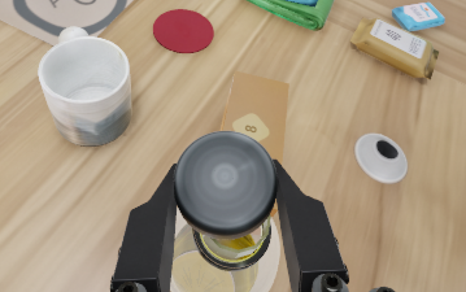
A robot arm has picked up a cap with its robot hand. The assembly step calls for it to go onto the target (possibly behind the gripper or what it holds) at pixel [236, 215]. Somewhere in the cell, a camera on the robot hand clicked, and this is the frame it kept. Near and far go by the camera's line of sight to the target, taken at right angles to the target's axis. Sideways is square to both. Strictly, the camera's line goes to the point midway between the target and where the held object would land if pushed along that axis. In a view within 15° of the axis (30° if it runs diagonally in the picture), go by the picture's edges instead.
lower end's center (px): (225, 186)
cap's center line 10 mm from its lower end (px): (225, 178)
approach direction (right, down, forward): [-0.16, 0.61, 0.78]
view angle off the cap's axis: 17°
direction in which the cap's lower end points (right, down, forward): [0.02, 0.53, 0.85]
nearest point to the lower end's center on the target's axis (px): (255, 180)
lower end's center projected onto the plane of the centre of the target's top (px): (211, 221)
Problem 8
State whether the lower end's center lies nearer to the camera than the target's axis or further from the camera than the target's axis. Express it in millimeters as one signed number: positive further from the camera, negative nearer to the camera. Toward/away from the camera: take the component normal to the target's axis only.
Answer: -8
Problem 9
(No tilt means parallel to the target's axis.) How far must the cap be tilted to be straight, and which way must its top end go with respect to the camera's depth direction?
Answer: 10 degrees, top end away from the camera
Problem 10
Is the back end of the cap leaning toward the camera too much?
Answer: Yes
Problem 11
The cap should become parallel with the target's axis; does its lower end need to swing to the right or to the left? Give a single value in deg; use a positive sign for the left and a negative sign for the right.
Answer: +7
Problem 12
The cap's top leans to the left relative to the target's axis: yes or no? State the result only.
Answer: yes
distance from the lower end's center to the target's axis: 13 mm
